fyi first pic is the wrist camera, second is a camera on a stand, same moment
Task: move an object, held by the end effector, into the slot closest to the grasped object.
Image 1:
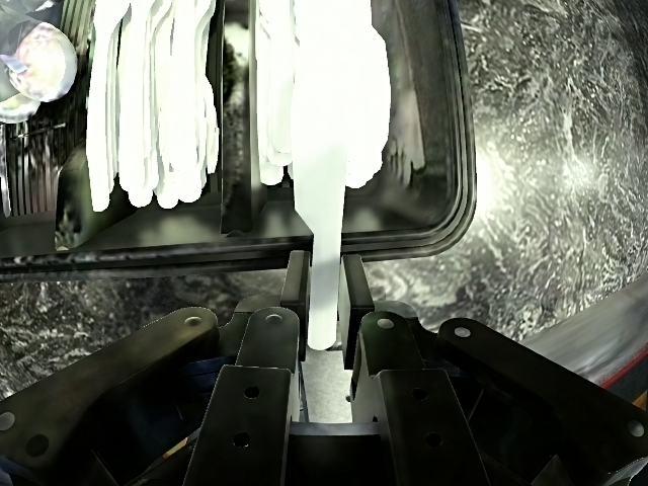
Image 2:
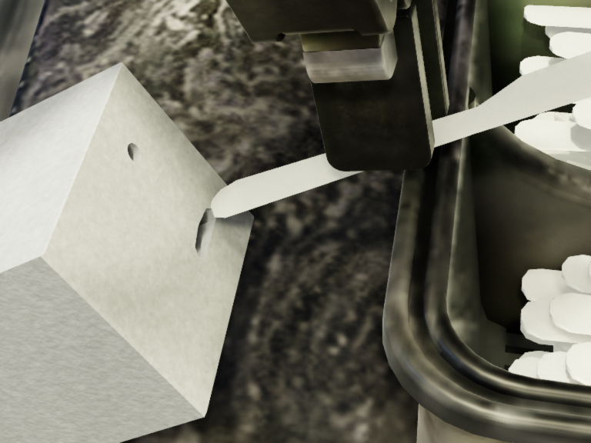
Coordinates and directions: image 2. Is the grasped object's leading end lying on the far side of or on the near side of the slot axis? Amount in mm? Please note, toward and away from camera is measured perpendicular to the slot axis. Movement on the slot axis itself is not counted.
7.1 mm to the far side

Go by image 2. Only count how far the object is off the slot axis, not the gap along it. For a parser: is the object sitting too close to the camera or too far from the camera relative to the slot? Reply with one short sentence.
It is too far from the camera.

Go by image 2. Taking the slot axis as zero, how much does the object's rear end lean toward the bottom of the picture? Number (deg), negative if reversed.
3

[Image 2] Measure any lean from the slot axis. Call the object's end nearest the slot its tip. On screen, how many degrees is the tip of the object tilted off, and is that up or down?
3°, up

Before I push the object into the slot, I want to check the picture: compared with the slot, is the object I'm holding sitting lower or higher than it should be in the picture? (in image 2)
higher

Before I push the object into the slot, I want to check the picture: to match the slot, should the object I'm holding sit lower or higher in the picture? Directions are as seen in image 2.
lower

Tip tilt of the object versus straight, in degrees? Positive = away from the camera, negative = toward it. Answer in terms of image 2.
-2°

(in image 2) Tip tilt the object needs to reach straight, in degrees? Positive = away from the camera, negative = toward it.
+2°
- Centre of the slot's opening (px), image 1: [339, 346]
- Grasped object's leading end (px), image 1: [321, 348]
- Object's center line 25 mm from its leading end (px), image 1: [322, 316]
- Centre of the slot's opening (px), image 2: [204, 231]
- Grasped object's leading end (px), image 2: [212, 204]
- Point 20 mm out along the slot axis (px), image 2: [274, 203]
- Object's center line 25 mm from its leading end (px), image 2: [303, 173]
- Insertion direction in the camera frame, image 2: [-0.83, 0.31, 0.47]
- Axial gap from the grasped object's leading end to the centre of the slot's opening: 0.4 mm
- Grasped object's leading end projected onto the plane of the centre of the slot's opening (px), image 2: [211, 205]
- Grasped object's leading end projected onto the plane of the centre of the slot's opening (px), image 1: [321, 349]

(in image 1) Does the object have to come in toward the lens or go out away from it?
out

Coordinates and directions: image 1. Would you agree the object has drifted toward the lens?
Yes

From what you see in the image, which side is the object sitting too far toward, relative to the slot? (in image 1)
The left

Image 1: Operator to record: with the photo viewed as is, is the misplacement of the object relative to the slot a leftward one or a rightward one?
Leftward
